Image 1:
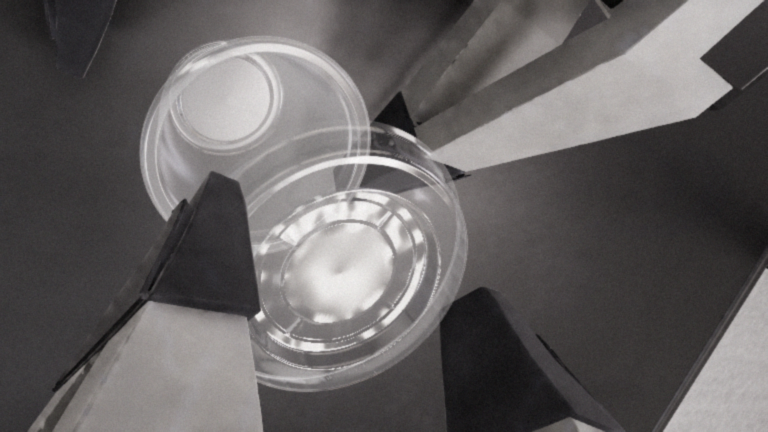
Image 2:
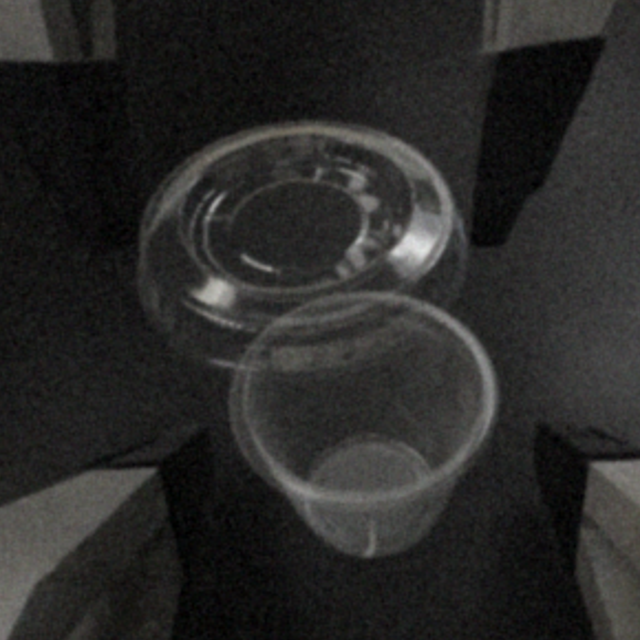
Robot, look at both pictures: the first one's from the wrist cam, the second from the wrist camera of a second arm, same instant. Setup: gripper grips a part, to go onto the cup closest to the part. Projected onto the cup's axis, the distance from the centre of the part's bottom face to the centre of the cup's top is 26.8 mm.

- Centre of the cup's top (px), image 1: (264, 155)
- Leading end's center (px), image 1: (330, 258)
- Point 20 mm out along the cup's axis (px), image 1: (294, 200)
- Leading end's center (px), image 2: (300, 247)
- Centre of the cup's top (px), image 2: (362, 387)
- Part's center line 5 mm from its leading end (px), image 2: (297, 221)
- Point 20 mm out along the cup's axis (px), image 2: (356, 303)
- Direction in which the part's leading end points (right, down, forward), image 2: [0.00, 0.65, 0.76]
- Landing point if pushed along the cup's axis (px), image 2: (317, 365)
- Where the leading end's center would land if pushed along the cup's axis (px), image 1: (285, 191)
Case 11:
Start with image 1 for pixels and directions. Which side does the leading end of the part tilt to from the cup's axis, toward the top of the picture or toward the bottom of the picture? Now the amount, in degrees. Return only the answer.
0 degrees
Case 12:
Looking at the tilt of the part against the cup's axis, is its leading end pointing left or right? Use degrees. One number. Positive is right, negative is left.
1
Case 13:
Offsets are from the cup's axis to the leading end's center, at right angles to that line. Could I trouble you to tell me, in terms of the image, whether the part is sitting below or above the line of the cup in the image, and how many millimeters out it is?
Below, 8.2 mm
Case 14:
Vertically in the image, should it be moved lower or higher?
Higher
